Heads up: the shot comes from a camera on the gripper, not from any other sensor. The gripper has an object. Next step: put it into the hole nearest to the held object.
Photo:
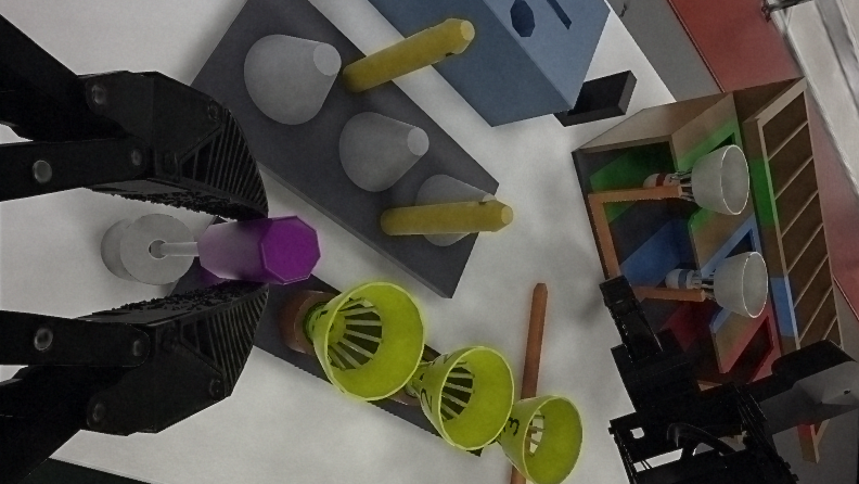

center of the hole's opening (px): [158, 249]
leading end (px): [164, 249]
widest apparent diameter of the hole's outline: 20 px
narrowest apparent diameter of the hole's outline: 18 px
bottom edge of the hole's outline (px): [158, 258]
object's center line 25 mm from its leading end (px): [179, 249]
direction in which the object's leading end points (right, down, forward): [-0.63, 0.00, 0.78]
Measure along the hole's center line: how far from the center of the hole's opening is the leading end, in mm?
Unclear when looking along the axis: probably 0 to 24 mm. A look from the side would help.
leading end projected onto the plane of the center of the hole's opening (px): [155, 249]
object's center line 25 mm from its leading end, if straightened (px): [180, 249]
